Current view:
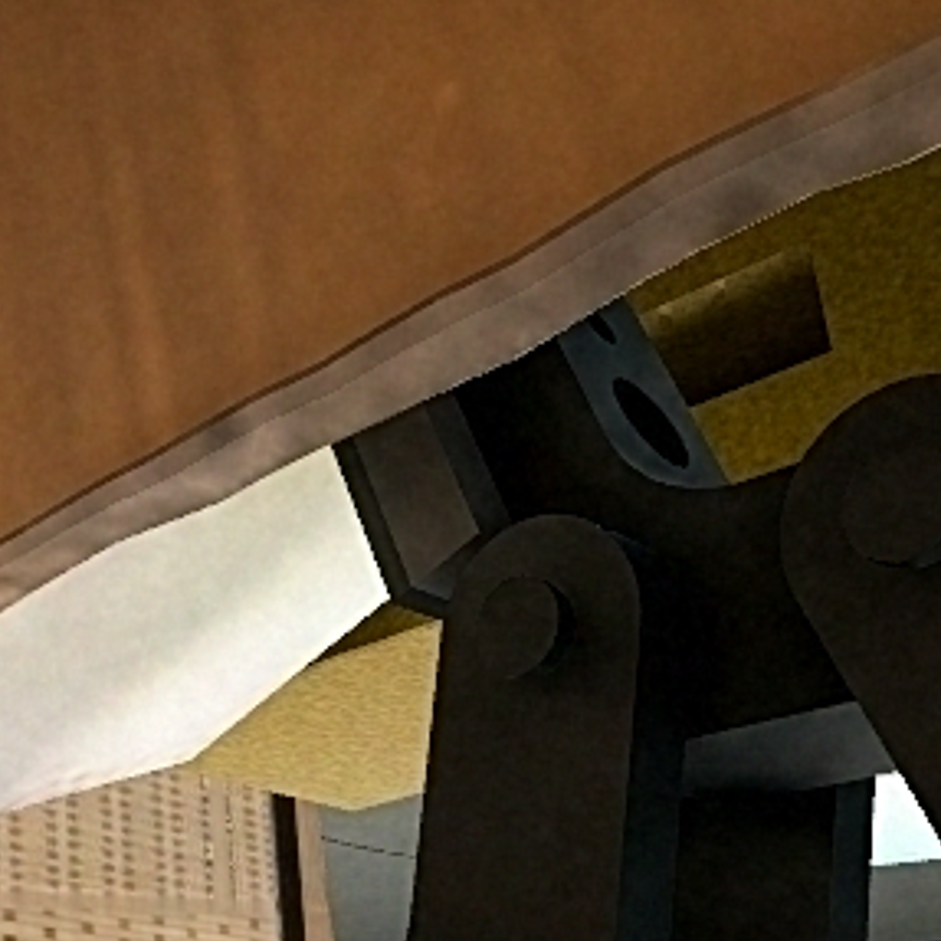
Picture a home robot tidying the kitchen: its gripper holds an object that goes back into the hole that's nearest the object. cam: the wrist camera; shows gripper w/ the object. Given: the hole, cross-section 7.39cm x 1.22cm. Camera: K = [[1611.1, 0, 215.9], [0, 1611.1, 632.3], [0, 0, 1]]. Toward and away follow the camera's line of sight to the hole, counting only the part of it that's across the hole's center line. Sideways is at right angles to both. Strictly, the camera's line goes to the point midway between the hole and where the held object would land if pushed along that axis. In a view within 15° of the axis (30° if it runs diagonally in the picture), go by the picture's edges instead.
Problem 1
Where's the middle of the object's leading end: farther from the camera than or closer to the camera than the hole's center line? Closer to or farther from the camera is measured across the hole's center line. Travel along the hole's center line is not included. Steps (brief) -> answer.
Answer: Leading end at (374, 545), hole at (491, 434)
Gap along the axis ≈ 7.3 mm
Pushed straight in, it lands at (414, 563)
Its miss has a component of 9.5 px farther from the camera
Scale that way ≈ 7.1 px/mm
Offset = 9.5 / 7.1 = 1.3 mm
Answer: farther
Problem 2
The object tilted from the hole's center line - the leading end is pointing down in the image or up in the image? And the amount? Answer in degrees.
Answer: 13 degrees up
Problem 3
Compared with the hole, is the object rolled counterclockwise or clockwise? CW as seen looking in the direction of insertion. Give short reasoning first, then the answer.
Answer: Across its leading end, its midline runs from (348, 504) to (401, 587)
Matched to the hole, that would run from (359, 497) to (389, 594)
So it's rolled about 18° counterclockwise
Answer: counterclockwise
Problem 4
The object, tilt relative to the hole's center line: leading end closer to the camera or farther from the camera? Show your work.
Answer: Leading end at (374, 545)
30 mm back along its center line: (209, 561)
If it were straight, that would be at (182, 462)
The difference has a component of 53.8 px closer to the camera
At about 7.32 px/mm, that's 53.8 / 7.32 = 7.3 mm
Its rear end leans asin(7.3 / 30) = 14° that way, so its leading end points farther from the camera
Answer: farther
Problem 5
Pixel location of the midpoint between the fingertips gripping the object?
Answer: (38, 518)
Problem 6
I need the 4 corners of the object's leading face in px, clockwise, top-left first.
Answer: (144, 683), (601, 281), (667, 371), (189, 761)
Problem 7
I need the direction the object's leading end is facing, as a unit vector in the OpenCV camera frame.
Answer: [0.59, -0.09, 0.80]
